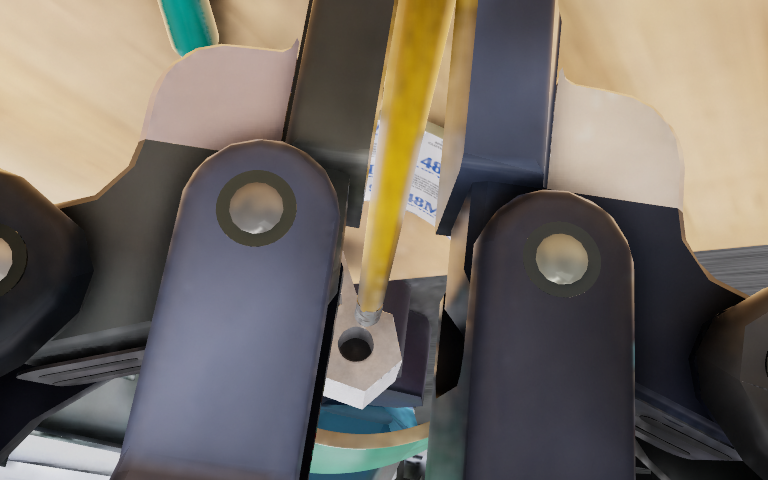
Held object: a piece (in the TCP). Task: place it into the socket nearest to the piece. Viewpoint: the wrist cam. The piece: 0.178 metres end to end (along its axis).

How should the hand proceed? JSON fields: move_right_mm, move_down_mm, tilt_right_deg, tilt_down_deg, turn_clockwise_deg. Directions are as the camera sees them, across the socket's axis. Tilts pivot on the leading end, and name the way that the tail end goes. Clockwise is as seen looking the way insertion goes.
{"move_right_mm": -2.7, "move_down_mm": 1.3, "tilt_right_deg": -1, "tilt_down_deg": 0, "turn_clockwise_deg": 0}
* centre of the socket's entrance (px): (356, 344)
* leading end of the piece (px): (367, 314)
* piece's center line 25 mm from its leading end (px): (372, 287)
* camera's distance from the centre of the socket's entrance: 25.1 cm
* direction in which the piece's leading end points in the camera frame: [-0.07, 0.38, 0.92]

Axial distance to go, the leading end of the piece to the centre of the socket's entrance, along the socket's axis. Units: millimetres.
Can't tell exactly when looking along the axis: probably 22 to 48 mm. A side view would help.
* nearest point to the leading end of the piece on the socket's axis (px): (358, 318)
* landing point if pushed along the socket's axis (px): (364, 340)
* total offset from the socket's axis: 3.0 mm
